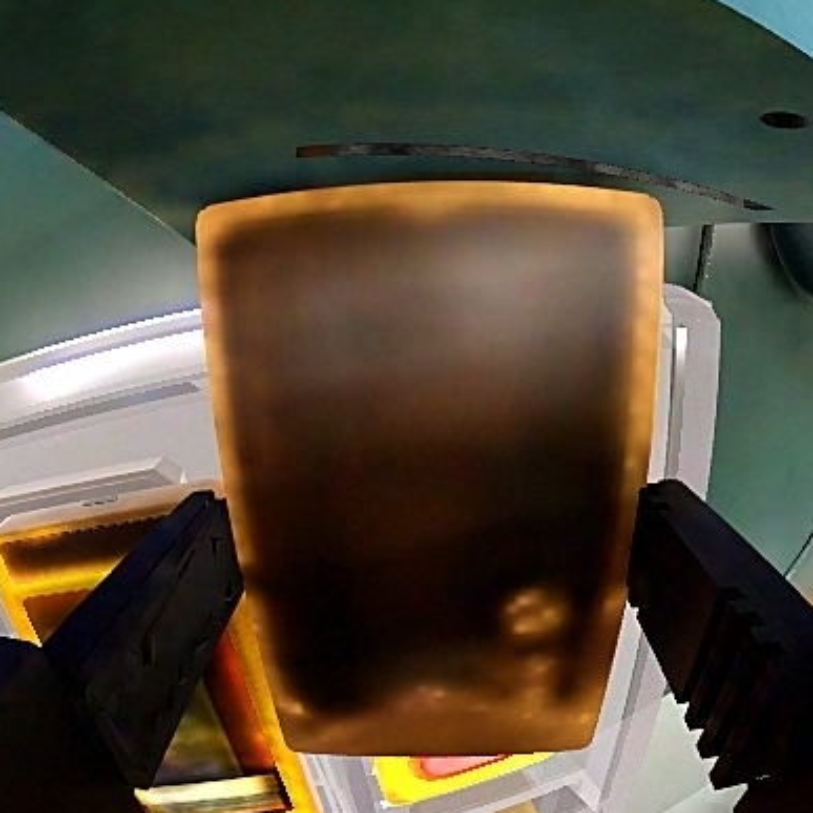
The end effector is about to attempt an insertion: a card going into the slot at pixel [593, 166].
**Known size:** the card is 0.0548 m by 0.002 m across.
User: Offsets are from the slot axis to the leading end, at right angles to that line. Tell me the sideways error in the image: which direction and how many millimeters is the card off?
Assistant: Left, 18 mm
